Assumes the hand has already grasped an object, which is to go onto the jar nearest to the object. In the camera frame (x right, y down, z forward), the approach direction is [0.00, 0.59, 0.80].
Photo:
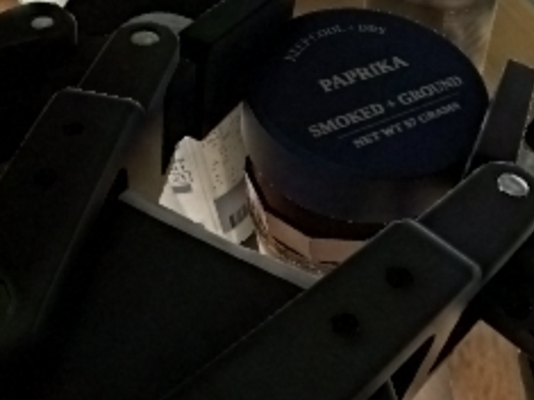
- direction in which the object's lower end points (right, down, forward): [-0.13, 0.65, 0.75]
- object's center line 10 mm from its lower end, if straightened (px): x=361, y=95
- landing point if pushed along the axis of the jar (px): x=359, y=143
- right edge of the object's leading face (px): x=473, y=139
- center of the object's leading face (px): x=360, y=126
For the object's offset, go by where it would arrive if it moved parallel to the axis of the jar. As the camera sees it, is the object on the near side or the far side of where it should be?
the far side
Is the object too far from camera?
Yes
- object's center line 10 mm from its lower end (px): x=367, y=92
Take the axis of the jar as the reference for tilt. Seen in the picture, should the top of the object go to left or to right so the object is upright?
left
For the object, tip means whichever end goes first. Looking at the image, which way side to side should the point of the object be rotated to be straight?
Right
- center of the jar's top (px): x=345, y=152
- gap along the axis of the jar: 5.8 mm
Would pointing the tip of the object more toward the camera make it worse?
Yes
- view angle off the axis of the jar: 36°
